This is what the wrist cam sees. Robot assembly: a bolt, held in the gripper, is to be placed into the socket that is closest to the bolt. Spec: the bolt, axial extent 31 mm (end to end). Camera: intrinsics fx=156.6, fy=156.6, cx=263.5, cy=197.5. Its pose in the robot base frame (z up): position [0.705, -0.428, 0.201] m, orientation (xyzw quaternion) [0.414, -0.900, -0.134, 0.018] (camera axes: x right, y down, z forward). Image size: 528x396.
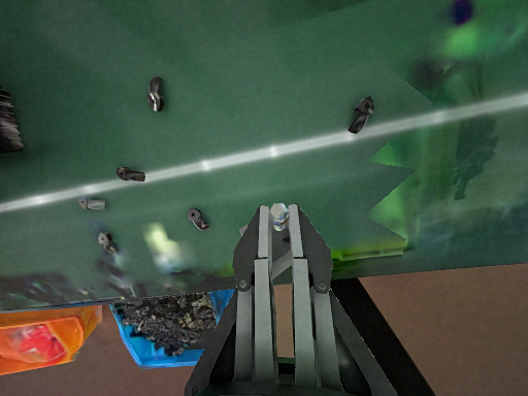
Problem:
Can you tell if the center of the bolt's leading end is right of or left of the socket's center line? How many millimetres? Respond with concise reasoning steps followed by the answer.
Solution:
Leading end at [279, 225], socket at [288, 235]
Gap along the axis ≈ 17.6 mm
Pushed straight in, it lands at [280, 235]
Its miss has a component of 8.3 px left
Scale that way ≈ 1.04 px/mm
Offset = 8.3 / 1.04 = 8.0 mm
Answer: left, 8.0 mm

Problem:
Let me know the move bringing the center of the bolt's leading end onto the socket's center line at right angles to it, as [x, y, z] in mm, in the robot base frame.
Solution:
[-4.8, -6.4, -0.1]

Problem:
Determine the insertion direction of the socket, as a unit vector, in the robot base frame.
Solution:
[-0.66, 0.50, -0.55]

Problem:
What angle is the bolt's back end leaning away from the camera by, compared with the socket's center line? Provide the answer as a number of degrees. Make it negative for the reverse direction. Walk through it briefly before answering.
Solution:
If it were straight, the bolt would be seen about 32° from end-on
It's seen about 21° from end-on
Its back end leans 32 - 21 = 11° toward the camera, so its leading end points away from the camera
Answer: -11

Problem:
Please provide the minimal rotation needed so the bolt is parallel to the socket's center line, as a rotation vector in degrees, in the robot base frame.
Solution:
[6, 8, 0]

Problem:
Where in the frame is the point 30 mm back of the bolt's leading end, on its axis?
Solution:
[278, 210]

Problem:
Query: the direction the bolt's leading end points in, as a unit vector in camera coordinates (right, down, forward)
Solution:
[0.10, 0.52, 0.85]
